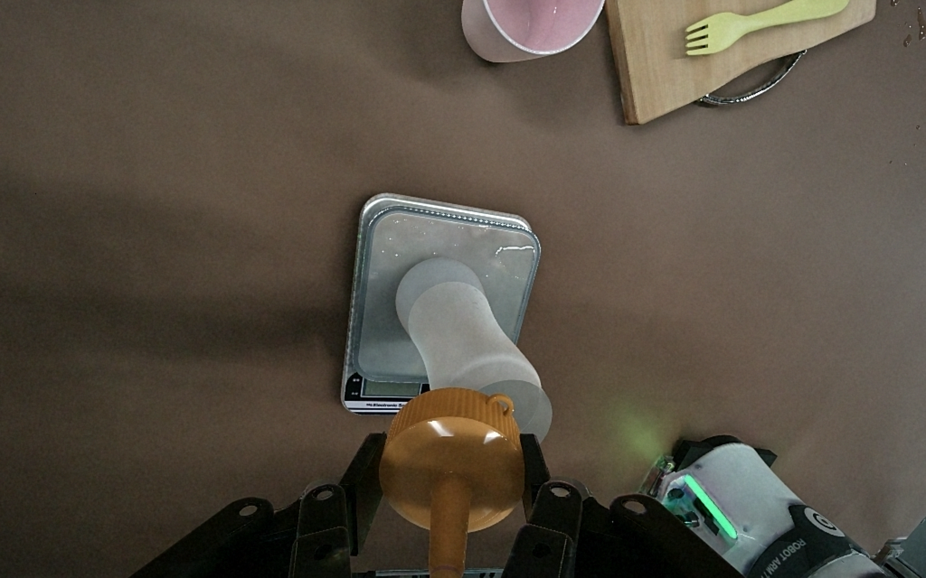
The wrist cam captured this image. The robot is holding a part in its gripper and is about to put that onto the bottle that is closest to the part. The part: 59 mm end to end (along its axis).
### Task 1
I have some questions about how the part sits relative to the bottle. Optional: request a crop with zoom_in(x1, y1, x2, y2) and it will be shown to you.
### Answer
zoom_in(310, 258, 630, 578)
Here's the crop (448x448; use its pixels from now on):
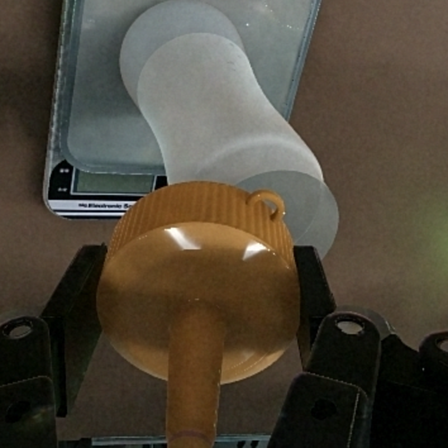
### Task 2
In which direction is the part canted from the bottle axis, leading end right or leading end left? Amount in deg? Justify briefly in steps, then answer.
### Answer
Leading end at (201, 260)
30 mm back along its center line: (195, 351)
If it were straight, that would be at (229, 352)
The difference has a component of 30.3 px left
At about 4.35 px/mm, that's 30.3 / 4.35 = 7.0 mm
Its back end leans asin(7.0 / 30) = 13° that way, so its leading end points right
Answer: 13° right
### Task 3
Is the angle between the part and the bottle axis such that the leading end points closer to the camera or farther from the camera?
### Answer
Farther
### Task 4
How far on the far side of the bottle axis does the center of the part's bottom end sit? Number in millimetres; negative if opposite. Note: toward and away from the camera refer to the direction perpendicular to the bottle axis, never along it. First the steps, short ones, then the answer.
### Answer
Leading end at (201, 260), bottle at (254, 208)
Gap along the axis ≈ 20.7 mm
Pushed straight on, it lands at (188, 213)
Its miss has a component of 20.7 px closer to the camera
Scale that way ≈ 2.4 px/mm
Offset = 20.7 / 2.4 = 8.6 mm
Answer: -8.6
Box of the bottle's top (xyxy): [181, 143, 323, 267]
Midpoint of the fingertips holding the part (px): (204, 277)
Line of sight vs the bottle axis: 42°
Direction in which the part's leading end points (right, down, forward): [0.02, -0.32, 0.95]
